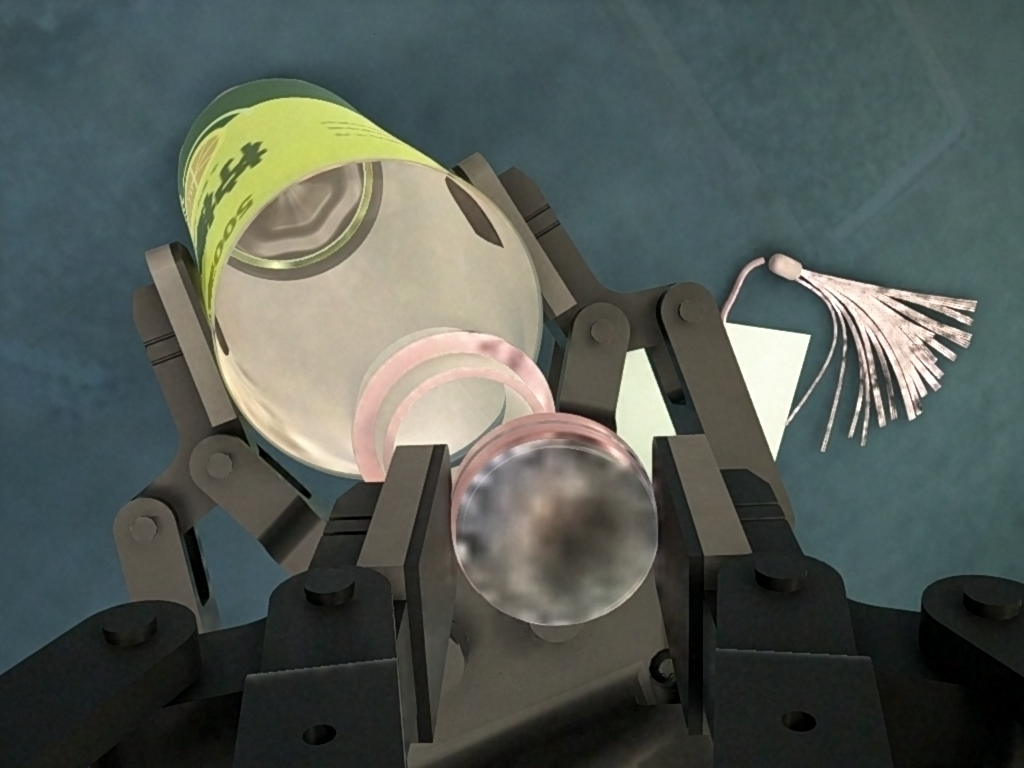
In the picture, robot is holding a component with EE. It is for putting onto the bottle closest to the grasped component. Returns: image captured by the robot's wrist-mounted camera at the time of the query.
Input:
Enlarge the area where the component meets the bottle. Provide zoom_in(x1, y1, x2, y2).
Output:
zoom_in(250, 250, 700, 700)
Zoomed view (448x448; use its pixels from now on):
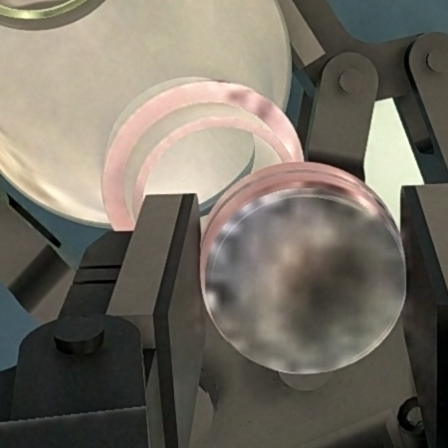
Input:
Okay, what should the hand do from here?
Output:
Swing the component's tail end 16° right and 3° toward the bottom of the picture, pivoting on its leading end. Move the component 9.1 mm left and 5.2 mm toward the top of the picture. Then slide it straight on.
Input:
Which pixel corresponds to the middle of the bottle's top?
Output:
(217, 198)
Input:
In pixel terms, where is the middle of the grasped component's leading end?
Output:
(300, 258)
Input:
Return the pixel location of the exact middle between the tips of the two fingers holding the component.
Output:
(301, 275)
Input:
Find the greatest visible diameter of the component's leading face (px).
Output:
204
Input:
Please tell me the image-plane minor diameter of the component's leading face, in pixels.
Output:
189
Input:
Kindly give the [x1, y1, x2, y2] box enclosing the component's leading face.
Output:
[199, 161, 402, 350]
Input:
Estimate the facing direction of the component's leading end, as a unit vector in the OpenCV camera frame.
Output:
[0.03, -0.28, 0.96]
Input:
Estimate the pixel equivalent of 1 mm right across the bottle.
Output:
6.8
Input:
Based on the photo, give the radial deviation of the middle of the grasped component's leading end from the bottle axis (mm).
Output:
10.4
